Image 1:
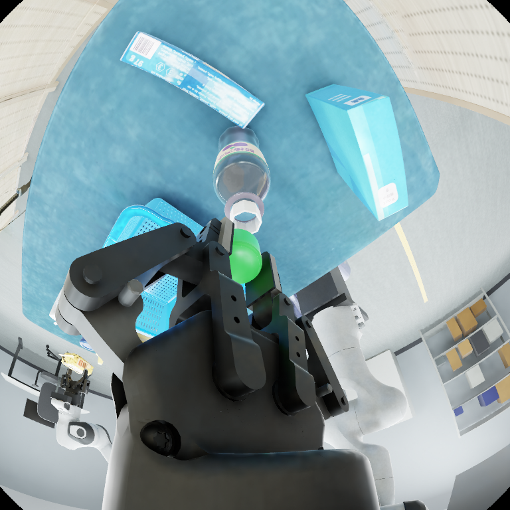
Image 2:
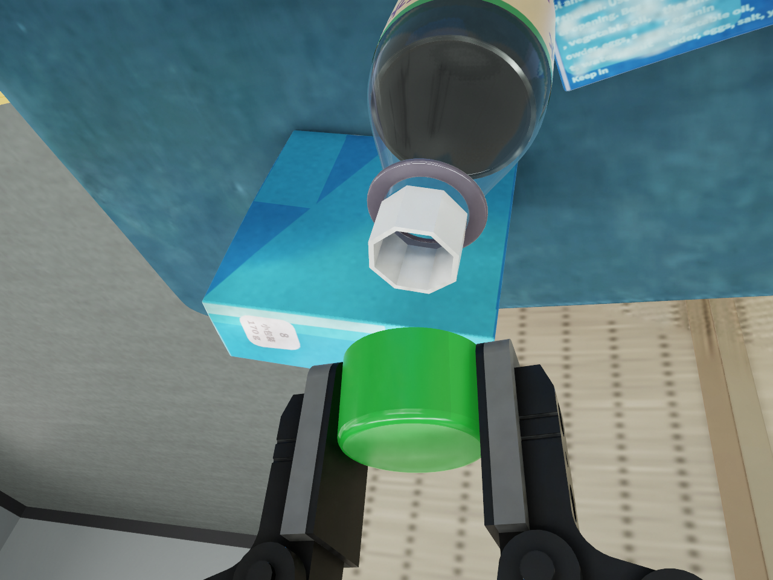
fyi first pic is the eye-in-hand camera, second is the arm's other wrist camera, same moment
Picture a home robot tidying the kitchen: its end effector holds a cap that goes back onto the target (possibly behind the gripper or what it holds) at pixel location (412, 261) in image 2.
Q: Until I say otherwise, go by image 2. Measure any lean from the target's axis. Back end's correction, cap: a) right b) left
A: b
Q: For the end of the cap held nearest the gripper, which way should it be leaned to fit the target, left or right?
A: left
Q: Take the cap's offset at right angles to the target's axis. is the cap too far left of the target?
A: no
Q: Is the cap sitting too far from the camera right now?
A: No
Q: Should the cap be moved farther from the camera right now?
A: Yes
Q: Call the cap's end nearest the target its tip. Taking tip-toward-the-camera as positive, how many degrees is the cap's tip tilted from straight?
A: 4 degrees
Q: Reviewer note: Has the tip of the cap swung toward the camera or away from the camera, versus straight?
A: The tip has swung 4° toward the camera.
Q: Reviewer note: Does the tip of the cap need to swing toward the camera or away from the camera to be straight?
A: The tip needs to swing 4° away from the camera.
